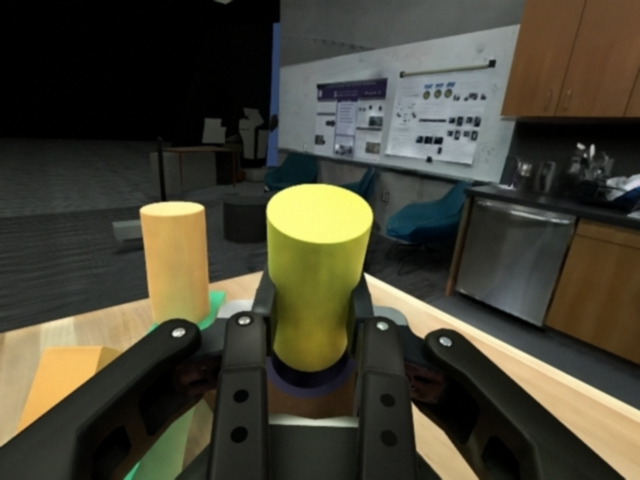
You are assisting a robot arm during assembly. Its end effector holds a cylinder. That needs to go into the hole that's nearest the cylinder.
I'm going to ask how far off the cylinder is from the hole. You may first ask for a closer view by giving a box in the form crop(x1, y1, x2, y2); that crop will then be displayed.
crop(190, 170, 460, 440)
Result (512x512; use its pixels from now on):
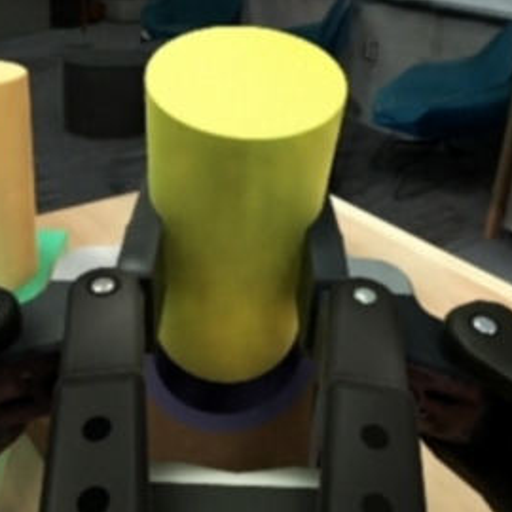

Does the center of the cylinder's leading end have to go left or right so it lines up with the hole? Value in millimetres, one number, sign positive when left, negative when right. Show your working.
Leading end at x=227, y=314, hole at x=227, y=337
Gap along the axis ≈ 6.7 mm
Pushed straight in, it lands at x=229, y=329
Its miss has a component of 3.0 px right
Scale that way ≈ 3.73 px/mm
Offset = 3.0 / 3.73 = 0.8 mm
=> +0.8

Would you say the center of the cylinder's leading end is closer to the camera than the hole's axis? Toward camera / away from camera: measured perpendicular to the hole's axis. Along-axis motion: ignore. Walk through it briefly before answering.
Leading end at x=227, y=314, hole at x=227, y=337
Gap along the axis ≈ 6.7 mm
Pushed straight in, it lands at x=229, y=329
Its miss has a component of 7.9 px farther from the camera
Scale that way ≈ 3.26 px/mm
Offset = 7.9 / 3.26 = 2.4 mm
=> no

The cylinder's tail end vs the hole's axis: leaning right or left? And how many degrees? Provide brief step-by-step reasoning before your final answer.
Leading end at x=227, y=314
50 mm back along its center line: x=240, y=175
If it were straight, that would be at x=206, y=176
The difference has a component of 33.2 px right
At about 4.69 px/mm, that's 33.2 / 4.69 = 7.1 mm
Its tail end leans asin(7.1 / 50) = 8° that way, so its leading end points left
=> right, 8°

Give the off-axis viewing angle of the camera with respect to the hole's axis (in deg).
33°

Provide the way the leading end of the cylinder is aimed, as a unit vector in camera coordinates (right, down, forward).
[-0.07, 0.78, 0.62]

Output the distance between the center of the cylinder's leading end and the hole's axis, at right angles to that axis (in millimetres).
2.6 mm
